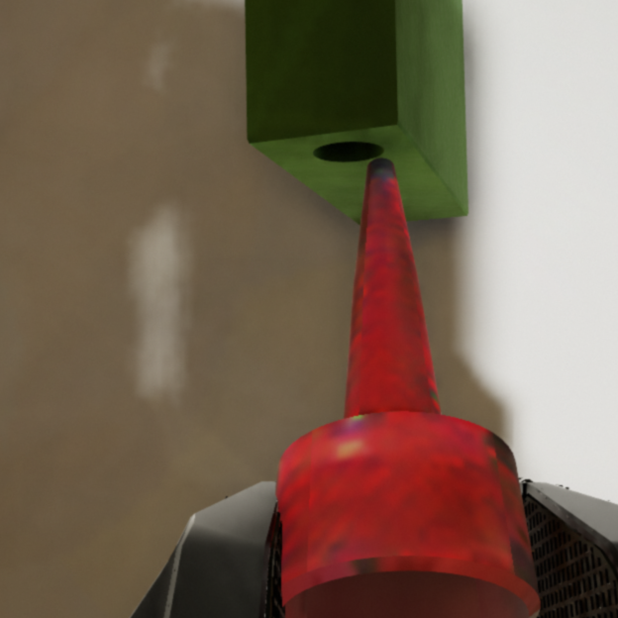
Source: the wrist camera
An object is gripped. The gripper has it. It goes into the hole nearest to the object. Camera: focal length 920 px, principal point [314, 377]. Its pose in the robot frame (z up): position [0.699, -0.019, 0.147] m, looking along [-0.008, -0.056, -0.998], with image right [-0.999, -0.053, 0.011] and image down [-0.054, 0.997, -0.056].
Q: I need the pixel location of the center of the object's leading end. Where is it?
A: [380, 167]
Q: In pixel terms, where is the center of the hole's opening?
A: [348, 152]
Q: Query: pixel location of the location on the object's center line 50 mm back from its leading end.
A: [398, 515]
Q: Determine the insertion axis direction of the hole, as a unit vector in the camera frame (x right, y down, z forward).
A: [-0.02, -1.00, 0.06]
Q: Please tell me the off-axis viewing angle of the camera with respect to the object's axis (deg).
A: 44°
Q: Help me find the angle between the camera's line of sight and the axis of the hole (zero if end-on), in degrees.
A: 73°
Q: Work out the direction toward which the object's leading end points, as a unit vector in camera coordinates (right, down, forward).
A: [0.00, -0.84, 0.54]
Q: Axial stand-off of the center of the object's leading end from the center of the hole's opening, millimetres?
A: 2.8 mm
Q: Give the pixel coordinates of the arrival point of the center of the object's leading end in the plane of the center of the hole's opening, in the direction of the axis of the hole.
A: [380, 146]
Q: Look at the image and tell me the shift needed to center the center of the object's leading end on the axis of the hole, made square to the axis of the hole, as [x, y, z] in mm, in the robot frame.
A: [4.1, 0.3, -2.4]
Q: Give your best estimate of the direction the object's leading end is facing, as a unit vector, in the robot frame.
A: [0.04, -0.87, -0.50]
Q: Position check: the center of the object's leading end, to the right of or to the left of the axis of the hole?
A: right
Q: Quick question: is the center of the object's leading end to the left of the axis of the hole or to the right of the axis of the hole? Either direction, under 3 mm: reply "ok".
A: right
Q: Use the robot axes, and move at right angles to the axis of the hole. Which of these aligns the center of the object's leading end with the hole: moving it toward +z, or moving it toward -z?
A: -z
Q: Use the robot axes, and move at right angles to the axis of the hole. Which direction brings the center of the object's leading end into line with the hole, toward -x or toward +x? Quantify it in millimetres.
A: +x, 4.1 mm
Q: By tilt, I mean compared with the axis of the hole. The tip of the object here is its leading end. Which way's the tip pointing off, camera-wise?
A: Away from the camera.
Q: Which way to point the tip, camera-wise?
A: Toward the camera.
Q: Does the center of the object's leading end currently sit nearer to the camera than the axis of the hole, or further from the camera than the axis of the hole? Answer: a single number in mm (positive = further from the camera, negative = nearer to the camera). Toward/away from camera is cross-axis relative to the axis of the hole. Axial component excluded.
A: -2.1
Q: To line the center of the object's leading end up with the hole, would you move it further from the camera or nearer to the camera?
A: further
